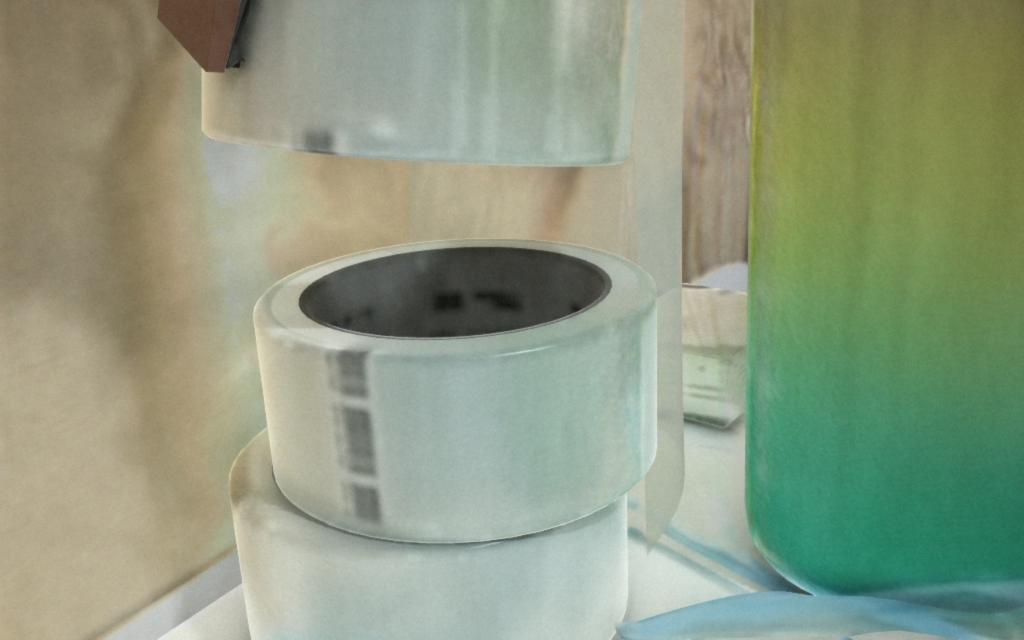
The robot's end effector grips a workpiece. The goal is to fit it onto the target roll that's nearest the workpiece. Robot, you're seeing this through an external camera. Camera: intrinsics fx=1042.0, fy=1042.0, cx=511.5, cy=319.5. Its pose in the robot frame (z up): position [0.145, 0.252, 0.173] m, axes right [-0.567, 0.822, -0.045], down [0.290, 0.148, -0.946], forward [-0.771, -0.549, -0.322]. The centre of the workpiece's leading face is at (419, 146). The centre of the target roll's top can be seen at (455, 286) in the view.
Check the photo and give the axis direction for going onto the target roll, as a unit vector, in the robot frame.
[0.00, 0.00, -1.00]
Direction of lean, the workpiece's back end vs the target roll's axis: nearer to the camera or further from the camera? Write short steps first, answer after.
If it were straight, the workpiece would be seen about 81° from end-on
It's seen about 87° from end-on
Its back end leans 87 - 81 = 6° further from the camera, so its bottom points nearer to the camera
=> Further
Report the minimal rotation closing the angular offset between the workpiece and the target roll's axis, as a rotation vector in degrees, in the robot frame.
[2, 9, 0]
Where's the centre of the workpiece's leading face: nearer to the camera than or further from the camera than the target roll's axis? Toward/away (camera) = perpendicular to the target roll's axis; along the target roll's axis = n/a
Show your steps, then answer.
Bottom at (419, 146), target roll at (455, 286)
Gap along the axis ≈ 36.5 mm
Pushed straight on, it lands at (429, 282)
Its miss has a component of 6.5 px further from the camera
Scale that way ≈ 1.08 px/mm
Offset = 6.5 / 1.08 = 6.0 mm
=> Further
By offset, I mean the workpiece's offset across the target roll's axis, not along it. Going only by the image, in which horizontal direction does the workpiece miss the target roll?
Leftward
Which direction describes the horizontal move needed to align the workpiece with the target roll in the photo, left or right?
Right
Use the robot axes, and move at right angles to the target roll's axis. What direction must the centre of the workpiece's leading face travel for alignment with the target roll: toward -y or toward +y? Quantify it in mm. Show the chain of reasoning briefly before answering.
Move to the right ≈ 6.9 mm, along [-0.63, 0.77, 0.00]
Move further from the camera ≈ -6.0 mm, along [-0.77, -0.63, 0.00]
y: 6.9 × 0.77 + -6.0 × -0.63 = 9.1 mm
=> +y, 9.1 mm
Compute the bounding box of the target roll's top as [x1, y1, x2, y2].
[253, 237, 656, 358]
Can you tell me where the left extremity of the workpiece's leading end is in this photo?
(206, 132)
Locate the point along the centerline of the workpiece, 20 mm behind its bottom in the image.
(423, 66)
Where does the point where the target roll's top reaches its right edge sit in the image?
(652, 273)
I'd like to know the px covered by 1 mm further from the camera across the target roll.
1.1
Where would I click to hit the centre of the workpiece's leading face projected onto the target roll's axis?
(446, 148)
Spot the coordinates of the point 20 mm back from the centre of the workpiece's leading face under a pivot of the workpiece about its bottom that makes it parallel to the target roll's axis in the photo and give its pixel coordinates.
(413, 66)
